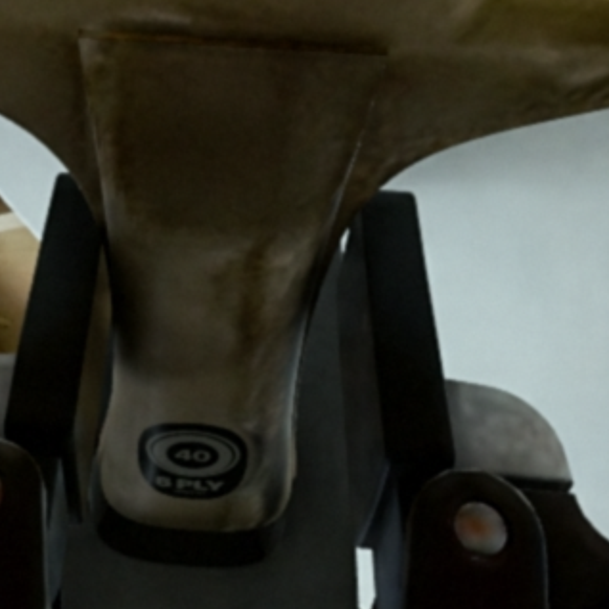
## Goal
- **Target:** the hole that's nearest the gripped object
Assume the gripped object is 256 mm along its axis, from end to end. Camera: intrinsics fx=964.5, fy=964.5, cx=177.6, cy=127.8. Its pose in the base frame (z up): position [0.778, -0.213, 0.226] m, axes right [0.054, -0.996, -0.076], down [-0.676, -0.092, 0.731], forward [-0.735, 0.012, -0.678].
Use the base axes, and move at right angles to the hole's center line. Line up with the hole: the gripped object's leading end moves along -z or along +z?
+z
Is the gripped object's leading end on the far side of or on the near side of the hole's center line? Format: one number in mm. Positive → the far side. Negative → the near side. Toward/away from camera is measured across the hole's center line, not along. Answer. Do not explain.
3.8
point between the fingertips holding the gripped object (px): (230, 227)
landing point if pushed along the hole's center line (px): (195, 465)
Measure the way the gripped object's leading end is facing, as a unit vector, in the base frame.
[-1.00, -0.01, -0.03]
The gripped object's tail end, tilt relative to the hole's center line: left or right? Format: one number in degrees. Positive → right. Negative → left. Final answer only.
-1
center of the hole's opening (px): (189, 485)
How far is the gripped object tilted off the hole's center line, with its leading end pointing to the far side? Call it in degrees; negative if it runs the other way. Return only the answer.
2
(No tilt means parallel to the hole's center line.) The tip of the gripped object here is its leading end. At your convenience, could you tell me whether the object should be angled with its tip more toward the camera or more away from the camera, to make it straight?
Toward
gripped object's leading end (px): (196, 459)
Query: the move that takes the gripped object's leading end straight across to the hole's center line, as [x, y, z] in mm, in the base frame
[0.0, 0.8, 3.7]
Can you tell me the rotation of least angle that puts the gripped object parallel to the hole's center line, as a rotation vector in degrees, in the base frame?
[0, 2, -1]
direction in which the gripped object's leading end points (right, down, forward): [-0.04, 0.65, 0.75]
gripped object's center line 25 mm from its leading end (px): (205, 394)
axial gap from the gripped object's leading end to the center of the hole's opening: 2.2 mm
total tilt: 2 deg
